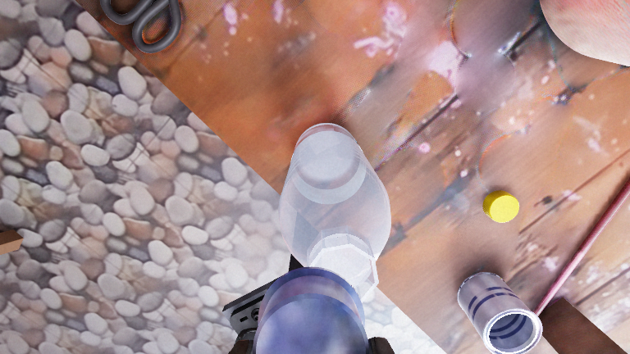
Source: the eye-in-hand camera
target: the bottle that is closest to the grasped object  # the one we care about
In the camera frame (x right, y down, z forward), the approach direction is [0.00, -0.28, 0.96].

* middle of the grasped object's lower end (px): (311, 318)
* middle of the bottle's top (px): (342, 276)
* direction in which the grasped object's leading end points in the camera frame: [0.00, -0.02, 1.00]
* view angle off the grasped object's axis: 24°
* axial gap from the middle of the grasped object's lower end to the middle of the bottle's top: 21.6 mm
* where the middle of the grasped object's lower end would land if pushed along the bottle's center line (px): (312, 279)
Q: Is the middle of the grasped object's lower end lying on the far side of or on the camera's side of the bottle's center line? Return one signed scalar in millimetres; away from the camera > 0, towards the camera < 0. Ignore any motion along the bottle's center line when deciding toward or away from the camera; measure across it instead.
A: 0.7
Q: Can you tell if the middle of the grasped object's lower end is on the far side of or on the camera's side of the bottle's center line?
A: far side
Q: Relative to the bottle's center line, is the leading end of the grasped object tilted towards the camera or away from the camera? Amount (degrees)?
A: away, 15°
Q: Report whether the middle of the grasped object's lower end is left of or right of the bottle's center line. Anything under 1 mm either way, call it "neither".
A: left
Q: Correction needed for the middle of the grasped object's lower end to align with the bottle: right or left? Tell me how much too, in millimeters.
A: right, 11.5 mm
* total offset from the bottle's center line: 11.5 mm
